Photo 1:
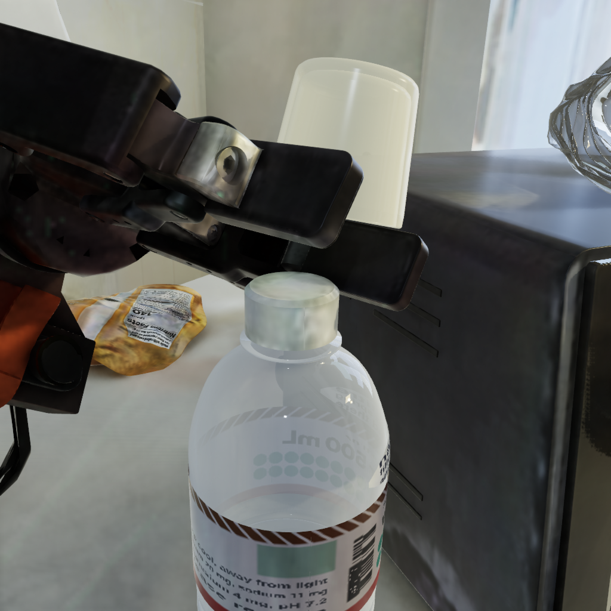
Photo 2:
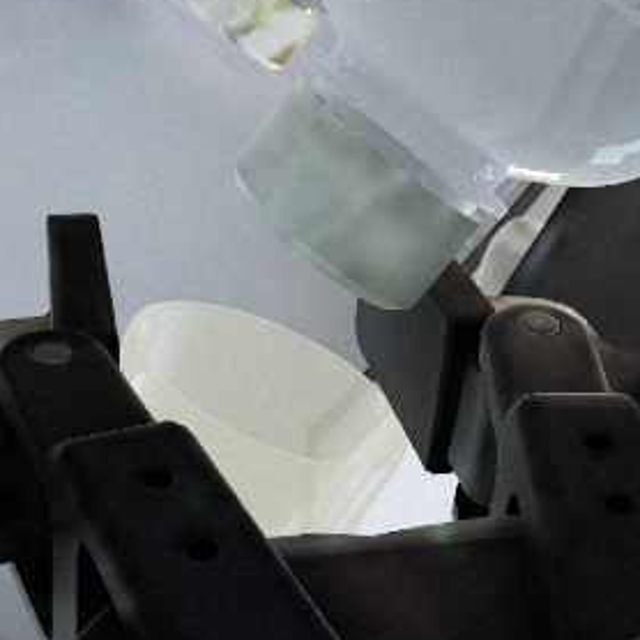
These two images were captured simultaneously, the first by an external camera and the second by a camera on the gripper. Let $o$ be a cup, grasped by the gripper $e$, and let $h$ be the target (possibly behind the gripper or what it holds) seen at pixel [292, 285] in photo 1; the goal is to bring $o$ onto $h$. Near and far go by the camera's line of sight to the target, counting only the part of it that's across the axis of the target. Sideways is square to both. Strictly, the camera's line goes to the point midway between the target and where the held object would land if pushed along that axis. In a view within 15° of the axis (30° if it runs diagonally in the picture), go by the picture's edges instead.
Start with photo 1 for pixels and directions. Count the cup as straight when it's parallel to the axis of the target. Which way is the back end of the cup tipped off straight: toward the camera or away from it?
The back end is tipped away from the camera.
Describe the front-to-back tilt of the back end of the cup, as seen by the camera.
Leaning away from the camera
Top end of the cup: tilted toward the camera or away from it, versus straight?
Away
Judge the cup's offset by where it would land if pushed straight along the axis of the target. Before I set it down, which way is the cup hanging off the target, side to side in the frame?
Right
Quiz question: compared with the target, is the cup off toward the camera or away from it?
Away from it
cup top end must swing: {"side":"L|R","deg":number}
{"side":"L","deg":9}
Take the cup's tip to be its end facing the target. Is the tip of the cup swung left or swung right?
It's swung left.
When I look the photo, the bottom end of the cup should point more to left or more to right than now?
right
